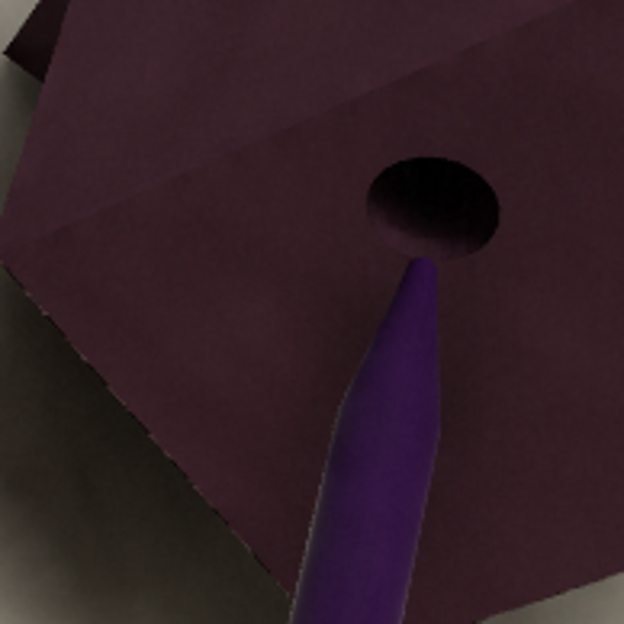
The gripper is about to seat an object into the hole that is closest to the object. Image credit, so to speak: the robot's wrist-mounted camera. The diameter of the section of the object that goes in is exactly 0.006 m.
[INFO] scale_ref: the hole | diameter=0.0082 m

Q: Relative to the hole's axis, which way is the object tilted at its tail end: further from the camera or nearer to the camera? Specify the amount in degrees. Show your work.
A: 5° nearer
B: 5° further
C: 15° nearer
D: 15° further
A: If it were straight, the object would be seen about 41° from end-on
It's seen about 46° from end-on
Its tail end leans 46 - 41 = 5° further from the camera, so its leading end points nearer to the camera
=> B
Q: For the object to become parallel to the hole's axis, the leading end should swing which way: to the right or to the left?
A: Left
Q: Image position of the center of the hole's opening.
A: (432, 209)
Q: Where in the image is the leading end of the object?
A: (423, 263)
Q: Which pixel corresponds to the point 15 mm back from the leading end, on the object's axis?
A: (382, 450)
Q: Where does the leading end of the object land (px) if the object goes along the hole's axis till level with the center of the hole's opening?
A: (430, 217)
